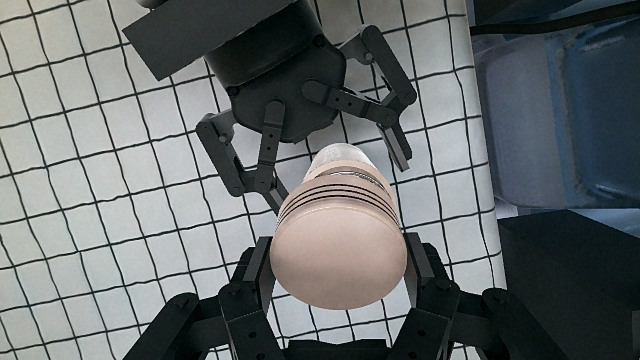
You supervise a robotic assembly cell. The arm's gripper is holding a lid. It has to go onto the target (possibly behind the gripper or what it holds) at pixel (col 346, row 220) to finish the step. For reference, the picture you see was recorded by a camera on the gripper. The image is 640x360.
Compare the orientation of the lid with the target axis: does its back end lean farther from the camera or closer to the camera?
Farther
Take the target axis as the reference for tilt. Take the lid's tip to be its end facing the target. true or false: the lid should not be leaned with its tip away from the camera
false
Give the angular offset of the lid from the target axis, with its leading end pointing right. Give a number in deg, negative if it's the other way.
2
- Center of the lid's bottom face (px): (337, 227)
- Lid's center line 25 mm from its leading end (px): (337, 260)
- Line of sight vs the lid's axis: 37 degrees
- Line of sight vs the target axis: 16 degrees
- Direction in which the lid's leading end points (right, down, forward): [0.04, -0.49, 0.87]
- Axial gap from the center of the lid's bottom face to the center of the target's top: 13.1 mm
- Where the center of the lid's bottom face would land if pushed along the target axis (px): (337, 220)
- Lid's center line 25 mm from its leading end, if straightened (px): (338, 244)
